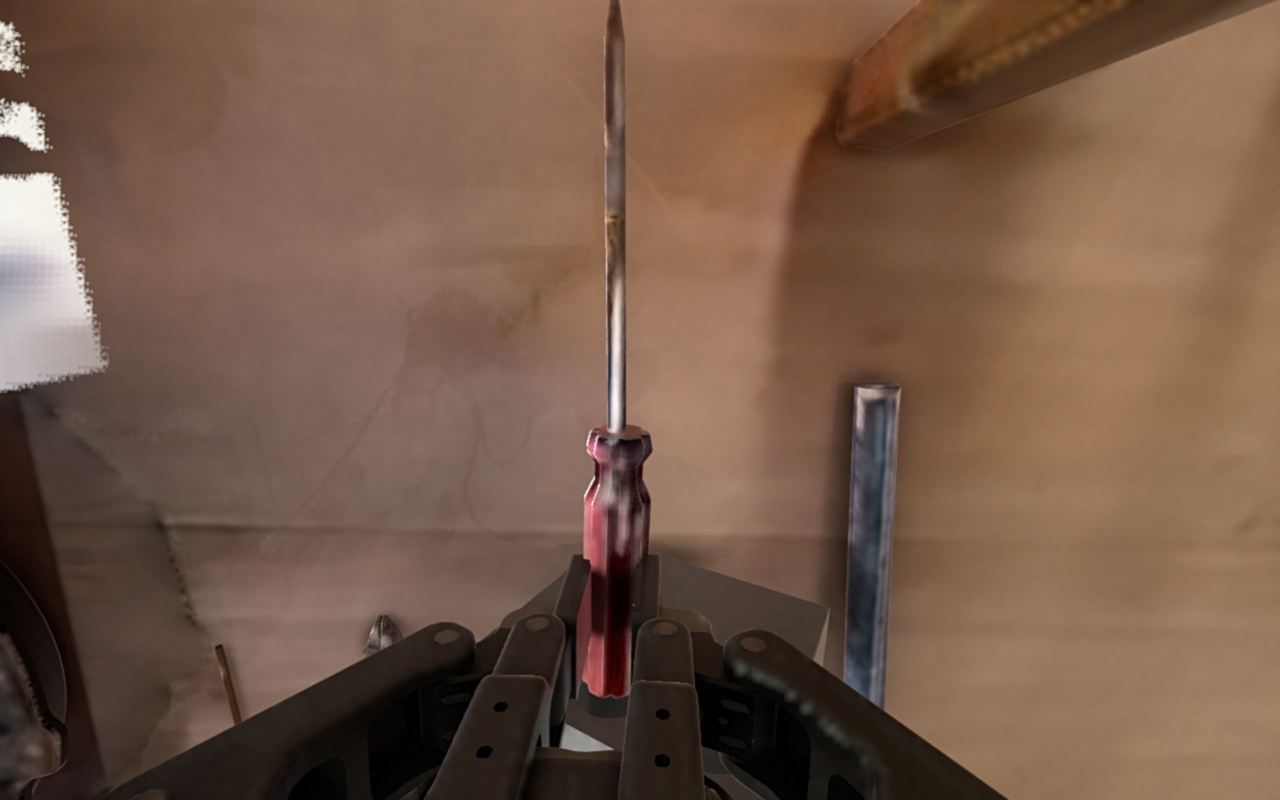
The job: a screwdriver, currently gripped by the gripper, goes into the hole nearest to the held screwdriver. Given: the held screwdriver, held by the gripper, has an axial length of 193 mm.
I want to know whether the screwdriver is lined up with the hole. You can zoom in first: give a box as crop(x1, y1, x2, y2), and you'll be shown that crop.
crop(390, 430, 760, 800)
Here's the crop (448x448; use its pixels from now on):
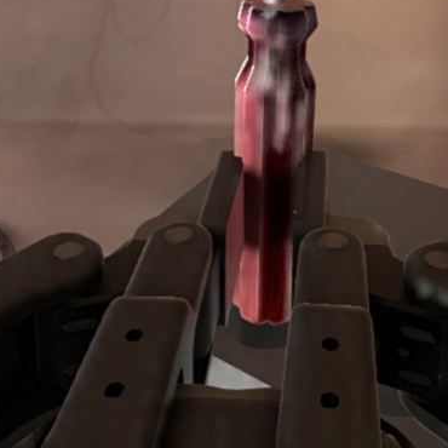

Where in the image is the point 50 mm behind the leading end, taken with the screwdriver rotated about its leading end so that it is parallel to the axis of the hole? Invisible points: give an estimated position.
(269, 135)

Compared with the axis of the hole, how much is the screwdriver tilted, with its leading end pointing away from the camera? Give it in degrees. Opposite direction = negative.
-1

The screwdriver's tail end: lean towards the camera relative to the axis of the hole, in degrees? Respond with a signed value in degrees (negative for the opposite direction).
-1

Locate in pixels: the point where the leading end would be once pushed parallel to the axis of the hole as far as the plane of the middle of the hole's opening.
(268, 319)

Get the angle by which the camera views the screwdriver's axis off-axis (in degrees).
48°

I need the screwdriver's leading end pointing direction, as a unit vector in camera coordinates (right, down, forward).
[-0.03, 0.97, 0.23]

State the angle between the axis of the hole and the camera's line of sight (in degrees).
46°

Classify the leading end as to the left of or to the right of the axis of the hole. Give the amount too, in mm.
0 mm

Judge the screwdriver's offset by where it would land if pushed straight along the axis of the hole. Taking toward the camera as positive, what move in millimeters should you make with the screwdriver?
-2 mm

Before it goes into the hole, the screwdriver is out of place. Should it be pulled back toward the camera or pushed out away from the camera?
Pushed out

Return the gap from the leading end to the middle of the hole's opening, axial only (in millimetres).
5 mm

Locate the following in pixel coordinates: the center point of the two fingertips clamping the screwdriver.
(273, 187)

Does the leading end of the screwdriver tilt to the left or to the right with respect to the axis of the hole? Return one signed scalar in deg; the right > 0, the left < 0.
-1

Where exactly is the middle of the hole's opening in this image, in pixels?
(267, 314)

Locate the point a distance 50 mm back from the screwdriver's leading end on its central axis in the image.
(272, 133)

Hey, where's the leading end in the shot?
(268, 304)
